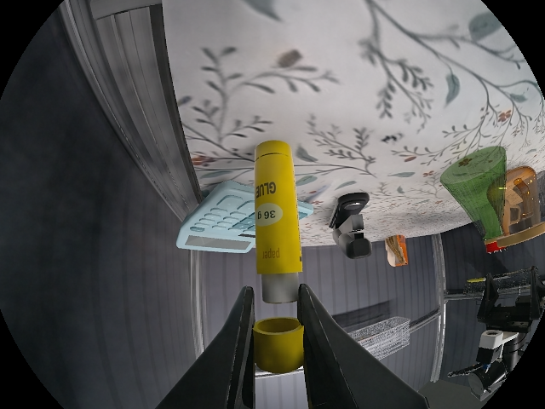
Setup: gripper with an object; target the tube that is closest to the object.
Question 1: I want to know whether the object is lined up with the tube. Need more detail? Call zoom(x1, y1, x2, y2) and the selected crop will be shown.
zoom(220, 290, 320, 390)
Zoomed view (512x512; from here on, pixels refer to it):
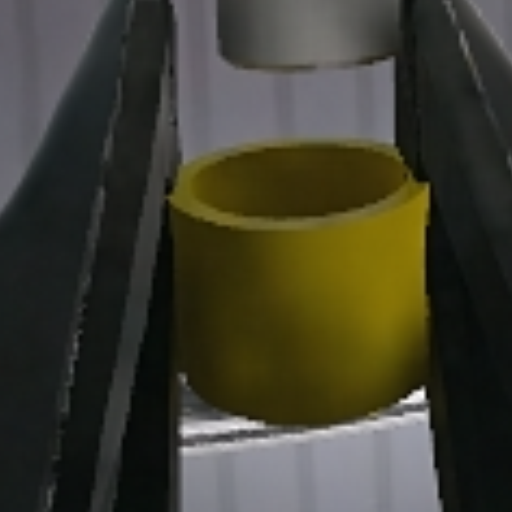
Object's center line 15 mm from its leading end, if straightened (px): (305, 313)
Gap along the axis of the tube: 10.9 mm
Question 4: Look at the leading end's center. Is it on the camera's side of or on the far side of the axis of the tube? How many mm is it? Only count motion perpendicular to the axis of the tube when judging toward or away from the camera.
Hard to tell from this view: probably between 19.0 mm to the camera's side and 6.0 mm to the camera's side. A closer look or another angle would help.
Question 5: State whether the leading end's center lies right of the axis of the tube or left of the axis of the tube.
Left
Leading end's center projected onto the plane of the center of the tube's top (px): (292, 72)
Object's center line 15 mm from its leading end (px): (306, 308)
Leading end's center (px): (298, 178)
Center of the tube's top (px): (313, 58)
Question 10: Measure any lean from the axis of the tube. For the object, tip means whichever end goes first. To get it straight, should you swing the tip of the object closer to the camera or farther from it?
farther
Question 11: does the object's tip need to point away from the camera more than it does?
yes
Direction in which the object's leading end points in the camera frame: [-0.06, -0.97, 0.23]
